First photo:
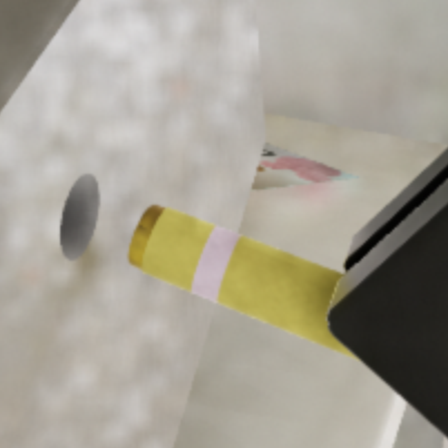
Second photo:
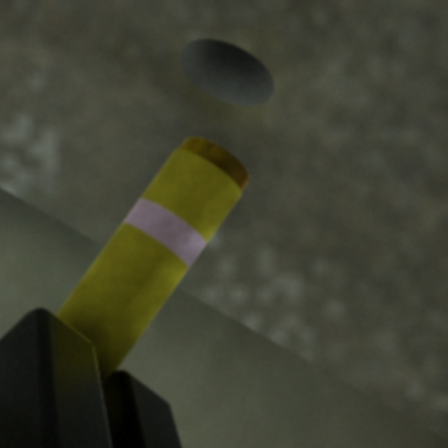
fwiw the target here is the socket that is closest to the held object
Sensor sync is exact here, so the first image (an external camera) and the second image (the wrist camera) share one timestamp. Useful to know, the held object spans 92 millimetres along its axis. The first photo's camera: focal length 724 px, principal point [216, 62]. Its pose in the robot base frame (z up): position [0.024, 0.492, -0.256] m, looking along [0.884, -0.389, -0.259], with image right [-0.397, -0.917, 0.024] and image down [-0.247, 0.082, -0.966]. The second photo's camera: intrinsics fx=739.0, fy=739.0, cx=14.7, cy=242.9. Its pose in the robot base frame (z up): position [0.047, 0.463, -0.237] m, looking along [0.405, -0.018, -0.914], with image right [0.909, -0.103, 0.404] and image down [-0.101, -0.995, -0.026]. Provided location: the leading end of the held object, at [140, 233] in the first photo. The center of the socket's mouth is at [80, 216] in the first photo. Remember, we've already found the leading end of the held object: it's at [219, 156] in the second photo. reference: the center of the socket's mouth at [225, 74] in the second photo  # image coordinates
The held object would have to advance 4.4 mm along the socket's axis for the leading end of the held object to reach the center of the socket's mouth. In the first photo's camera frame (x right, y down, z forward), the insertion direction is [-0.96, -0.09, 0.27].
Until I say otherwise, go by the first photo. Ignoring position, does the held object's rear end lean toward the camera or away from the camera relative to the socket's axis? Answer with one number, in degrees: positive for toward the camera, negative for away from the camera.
-6
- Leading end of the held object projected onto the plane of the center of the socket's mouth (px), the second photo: [237, 122]
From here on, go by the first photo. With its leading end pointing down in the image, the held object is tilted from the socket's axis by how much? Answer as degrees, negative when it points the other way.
-11
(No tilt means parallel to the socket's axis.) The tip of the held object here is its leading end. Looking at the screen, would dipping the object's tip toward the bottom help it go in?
Yes
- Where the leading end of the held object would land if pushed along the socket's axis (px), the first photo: [105, 227]
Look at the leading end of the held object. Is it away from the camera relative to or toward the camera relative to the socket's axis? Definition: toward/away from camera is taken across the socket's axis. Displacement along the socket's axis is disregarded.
Away
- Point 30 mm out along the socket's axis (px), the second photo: [72, 348]
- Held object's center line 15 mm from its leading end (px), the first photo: [261, 280]
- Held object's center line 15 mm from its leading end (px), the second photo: [133, 276]
